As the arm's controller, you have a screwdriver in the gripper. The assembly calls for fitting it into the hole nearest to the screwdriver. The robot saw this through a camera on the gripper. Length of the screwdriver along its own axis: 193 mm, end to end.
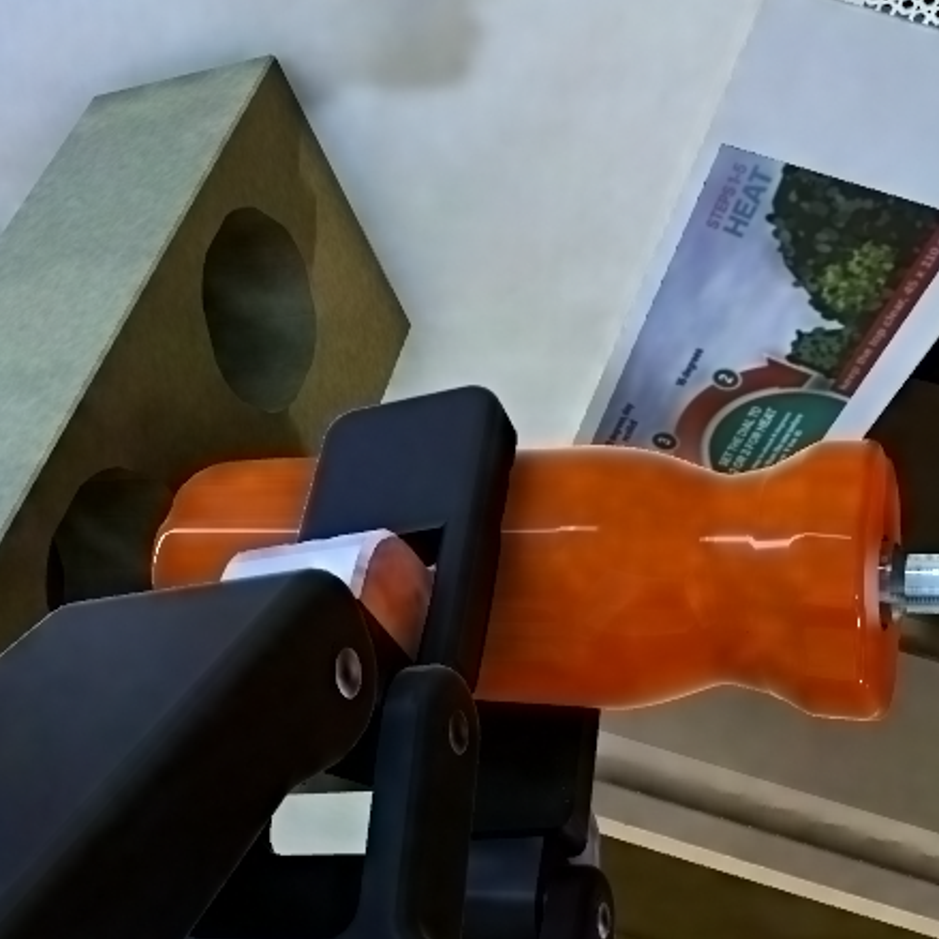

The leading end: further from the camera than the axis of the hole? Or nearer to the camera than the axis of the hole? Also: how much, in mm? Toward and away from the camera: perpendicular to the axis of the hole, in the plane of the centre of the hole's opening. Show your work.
Leading end at [204, 571], hole at [128, 584]
Gap along the axis ≈ 6.2 mm
Pushed straight in, it lands at [167, 571]
Its miss has a component of 38.6 px further from the camera
Scale that way ≈ 4.77 px/mm
Offset = 38.6 / 4.77 = 8.1 mm
So: 8.1 mm further

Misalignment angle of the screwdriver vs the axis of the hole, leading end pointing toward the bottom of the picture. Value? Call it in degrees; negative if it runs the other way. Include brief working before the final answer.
Leading end at [204, 571]
50 mm back along its center line: [554, 577]
If it were straight, that would be at [554, 571]
The difference has a component of 5.8 px toward the bottom of the picture
At about 8.68 px/mm, that's 5.8 / 8.68 = 0.7 mm
Its tail end leans asin(0.7 / 50) = 1° that way, so its leading end points toward the top of the picture
So: -1
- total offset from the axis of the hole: 8.3 mm
